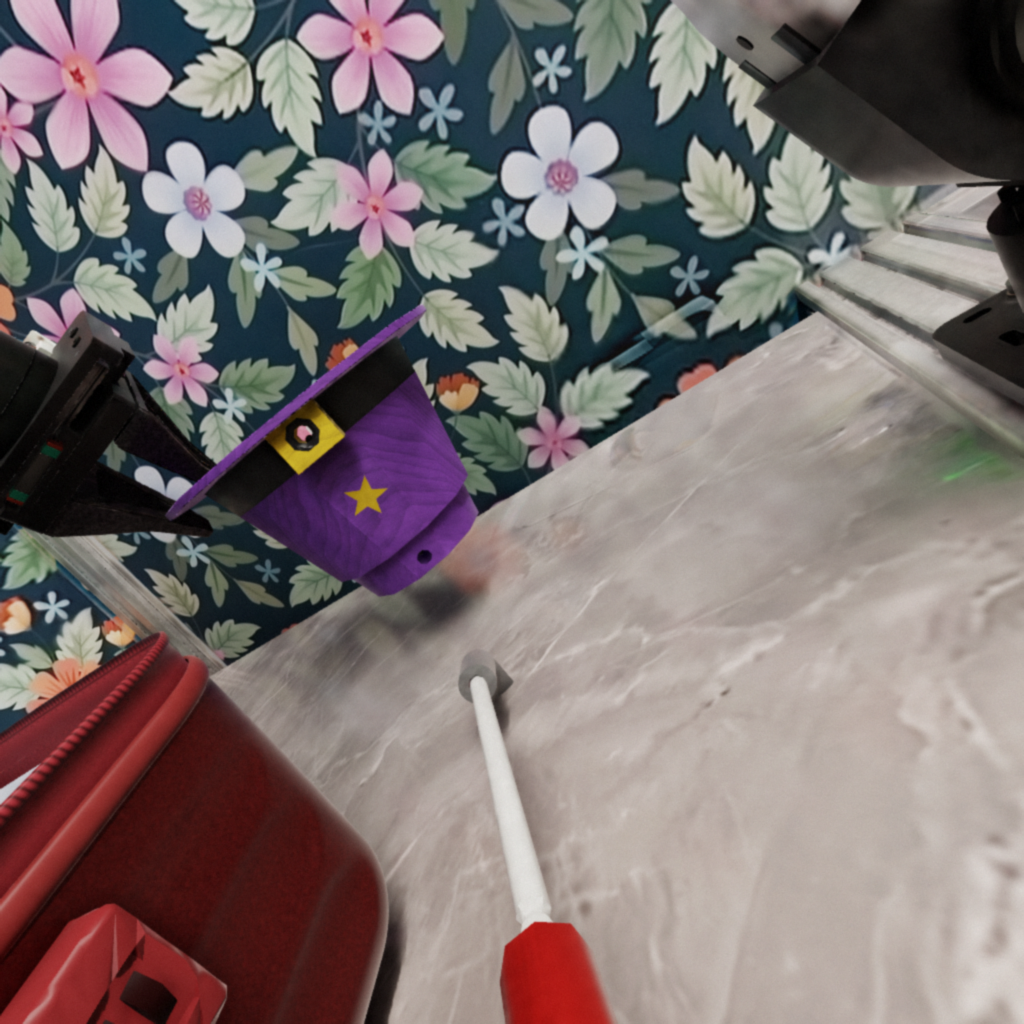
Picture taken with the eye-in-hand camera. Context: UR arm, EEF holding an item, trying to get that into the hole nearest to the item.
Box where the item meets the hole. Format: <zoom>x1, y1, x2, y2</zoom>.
<zoom>430, 630, 530, 730</zoom>
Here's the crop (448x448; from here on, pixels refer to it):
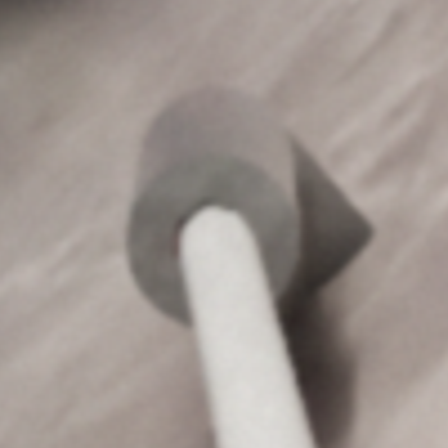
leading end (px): (209, 217)
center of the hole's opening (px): (213, 242)
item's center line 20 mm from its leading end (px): (227, 291)
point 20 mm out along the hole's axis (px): (210, 296)
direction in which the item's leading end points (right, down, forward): [-0.13, -0.04, 0.99]
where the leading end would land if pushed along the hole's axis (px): (209, 212)

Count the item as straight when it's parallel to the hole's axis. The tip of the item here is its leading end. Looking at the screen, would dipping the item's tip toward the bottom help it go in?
Yes

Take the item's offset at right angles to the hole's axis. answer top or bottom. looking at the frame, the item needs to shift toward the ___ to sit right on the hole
bottom

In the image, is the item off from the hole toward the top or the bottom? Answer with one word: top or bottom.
top
